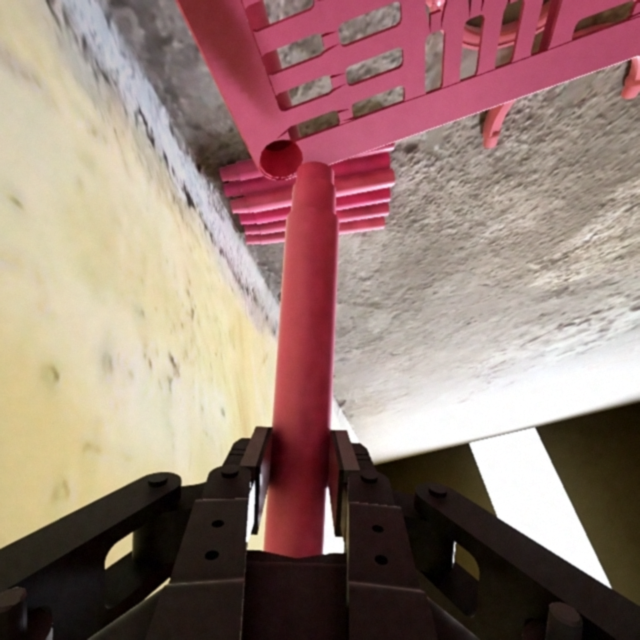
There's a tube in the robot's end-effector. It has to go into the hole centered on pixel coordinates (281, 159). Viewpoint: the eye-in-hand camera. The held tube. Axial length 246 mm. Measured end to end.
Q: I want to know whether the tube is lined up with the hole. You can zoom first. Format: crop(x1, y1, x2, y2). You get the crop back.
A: crop(230, 50, 490, 310)
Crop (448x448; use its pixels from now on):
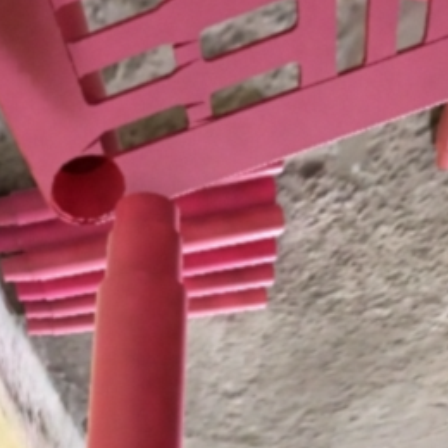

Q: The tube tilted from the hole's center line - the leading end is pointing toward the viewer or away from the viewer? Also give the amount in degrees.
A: 16° toward

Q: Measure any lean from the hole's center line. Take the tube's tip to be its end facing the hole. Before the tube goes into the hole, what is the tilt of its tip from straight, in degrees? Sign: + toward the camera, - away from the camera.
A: +16°

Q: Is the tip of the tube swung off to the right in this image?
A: Yes.

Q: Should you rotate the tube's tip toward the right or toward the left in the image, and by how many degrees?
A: Toward the left, 16°

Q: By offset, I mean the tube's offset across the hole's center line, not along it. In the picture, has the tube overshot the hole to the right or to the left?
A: It has overshot to the right.

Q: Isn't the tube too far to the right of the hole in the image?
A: Yes

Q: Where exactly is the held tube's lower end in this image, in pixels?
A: [147, 211]

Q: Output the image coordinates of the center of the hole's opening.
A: [88, 188]

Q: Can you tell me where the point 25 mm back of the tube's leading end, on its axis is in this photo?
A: [142, 295]

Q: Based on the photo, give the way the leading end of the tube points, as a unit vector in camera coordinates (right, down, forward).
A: [0.05, -0.98, 0.20]

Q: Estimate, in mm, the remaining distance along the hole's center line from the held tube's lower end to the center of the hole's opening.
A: 14.3 mm

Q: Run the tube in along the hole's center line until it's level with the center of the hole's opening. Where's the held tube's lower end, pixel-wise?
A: [137, 179]

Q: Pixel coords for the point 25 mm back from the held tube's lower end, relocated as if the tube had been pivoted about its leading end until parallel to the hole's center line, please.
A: [165, 275]
